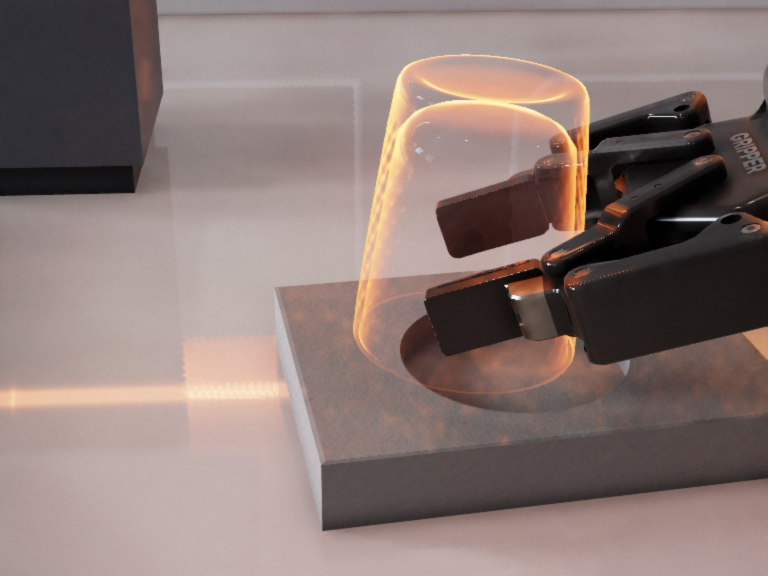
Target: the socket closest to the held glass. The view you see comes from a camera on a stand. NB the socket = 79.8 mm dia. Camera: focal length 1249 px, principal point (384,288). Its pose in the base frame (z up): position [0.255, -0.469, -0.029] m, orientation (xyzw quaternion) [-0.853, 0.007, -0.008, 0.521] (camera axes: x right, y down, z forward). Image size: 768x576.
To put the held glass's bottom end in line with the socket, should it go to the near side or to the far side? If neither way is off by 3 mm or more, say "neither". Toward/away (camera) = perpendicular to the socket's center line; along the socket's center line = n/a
neither
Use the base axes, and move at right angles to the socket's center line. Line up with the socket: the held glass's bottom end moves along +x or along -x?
+x
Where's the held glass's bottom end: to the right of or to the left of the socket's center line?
left
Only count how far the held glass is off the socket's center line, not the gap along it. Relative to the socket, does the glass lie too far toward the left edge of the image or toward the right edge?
It lies too far toward the left edge.
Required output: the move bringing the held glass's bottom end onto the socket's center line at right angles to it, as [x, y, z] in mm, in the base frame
[17.6, -3.0, 0.0]
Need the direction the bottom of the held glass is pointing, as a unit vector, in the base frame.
[-0.07, -0.03, -1.00]
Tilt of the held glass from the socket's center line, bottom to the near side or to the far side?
near side
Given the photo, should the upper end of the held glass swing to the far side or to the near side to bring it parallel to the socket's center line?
near side
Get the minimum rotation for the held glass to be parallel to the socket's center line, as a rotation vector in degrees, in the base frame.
[2, -4, 0]
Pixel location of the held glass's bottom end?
(463,338)
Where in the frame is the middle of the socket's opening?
(513,350)
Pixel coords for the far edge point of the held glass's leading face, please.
(467,291)
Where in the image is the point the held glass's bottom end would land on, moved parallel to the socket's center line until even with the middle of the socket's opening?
(462,346)
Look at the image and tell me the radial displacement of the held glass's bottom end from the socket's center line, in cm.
1.79 cm
